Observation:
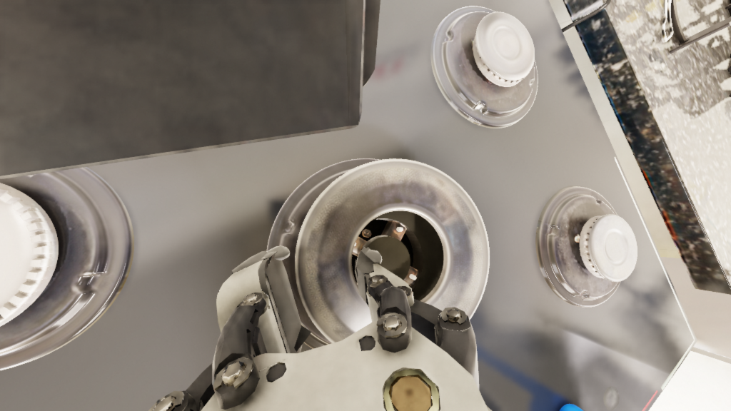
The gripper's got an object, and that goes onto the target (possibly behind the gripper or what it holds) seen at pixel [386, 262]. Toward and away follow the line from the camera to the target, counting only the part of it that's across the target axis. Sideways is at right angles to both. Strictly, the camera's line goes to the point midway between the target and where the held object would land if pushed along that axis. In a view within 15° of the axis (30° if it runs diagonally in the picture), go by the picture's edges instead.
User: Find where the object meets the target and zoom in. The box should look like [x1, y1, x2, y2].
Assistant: [260, 61, 610, 411]
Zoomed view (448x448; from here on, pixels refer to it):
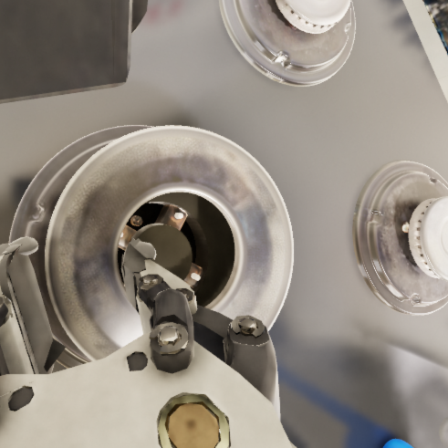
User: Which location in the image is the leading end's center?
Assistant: (177, 253)
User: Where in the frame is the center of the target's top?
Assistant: (162, 257)
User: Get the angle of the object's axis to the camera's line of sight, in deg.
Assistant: 22°
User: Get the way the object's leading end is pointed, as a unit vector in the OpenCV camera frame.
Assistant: [-0.18, 0.03, 0.98]
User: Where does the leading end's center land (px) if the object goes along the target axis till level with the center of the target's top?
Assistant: (163, 247)
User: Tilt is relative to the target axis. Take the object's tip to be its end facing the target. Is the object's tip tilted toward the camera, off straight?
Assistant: No.
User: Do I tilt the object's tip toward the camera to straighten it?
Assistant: Yes.
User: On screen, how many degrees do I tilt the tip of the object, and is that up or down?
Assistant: 5°, down
